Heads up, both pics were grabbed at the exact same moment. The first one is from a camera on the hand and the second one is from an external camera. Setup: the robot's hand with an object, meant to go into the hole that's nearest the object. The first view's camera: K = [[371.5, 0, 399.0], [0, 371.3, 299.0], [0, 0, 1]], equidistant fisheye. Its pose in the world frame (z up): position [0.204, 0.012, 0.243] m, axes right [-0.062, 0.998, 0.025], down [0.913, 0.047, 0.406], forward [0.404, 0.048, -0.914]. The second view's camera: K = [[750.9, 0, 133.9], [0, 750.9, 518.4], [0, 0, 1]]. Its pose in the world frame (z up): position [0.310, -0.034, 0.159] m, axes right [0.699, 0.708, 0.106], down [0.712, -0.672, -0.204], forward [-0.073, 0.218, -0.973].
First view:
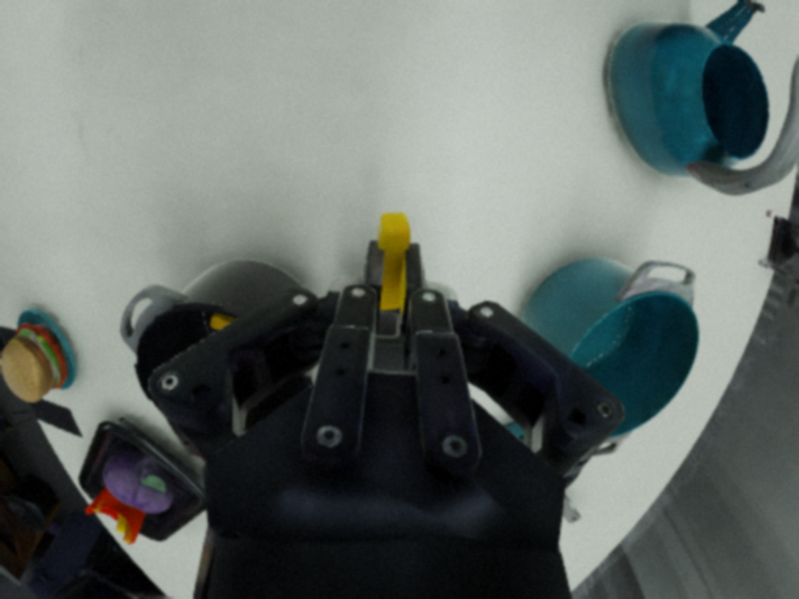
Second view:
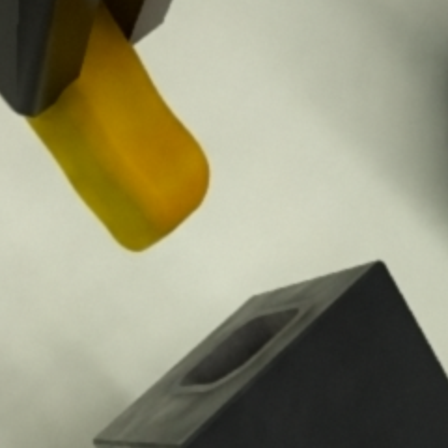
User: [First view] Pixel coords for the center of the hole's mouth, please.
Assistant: [382, 324]

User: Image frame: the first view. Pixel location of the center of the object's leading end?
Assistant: [387, 303]

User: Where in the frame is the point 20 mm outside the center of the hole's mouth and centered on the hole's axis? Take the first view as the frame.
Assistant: [383, 299]

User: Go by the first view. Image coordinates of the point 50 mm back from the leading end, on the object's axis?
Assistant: [394, 226]

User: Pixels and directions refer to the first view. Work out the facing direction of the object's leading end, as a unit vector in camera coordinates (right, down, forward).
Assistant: [-0.08, 0.62, 0.78]

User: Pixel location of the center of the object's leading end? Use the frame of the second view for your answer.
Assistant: [173, 231]

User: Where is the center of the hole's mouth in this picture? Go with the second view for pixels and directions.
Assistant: [236, 348]

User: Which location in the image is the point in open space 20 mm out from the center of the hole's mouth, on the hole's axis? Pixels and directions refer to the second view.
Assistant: [149, 217]

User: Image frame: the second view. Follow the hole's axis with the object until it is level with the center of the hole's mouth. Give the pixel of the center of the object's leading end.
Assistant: [245, 340]

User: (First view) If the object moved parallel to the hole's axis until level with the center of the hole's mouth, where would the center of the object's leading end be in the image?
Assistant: [385, 323]

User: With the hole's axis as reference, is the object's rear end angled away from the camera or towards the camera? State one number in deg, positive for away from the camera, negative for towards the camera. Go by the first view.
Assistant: -2

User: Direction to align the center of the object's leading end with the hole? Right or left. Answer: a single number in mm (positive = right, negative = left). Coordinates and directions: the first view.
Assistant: -1.8

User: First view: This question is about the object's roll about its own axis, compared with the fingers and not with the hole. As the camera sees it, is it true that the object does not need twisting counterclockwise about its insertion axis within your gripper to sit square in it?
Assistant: Yes

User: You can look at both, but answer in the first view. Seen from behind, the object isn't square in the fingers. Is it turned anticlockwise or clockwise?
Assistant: anticlockwise

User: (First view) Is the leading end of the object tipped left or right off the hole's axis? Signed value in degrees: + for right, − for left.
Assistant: -1

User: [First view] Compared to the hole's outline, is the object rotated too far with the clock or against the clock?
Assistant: against

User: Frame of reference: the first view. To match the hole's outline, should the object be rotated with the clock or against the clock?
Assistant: with

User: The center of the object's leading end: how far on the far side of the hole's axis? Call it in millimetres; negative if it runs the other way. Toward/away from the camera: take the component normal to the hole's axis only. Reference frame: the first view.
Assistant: 0.3
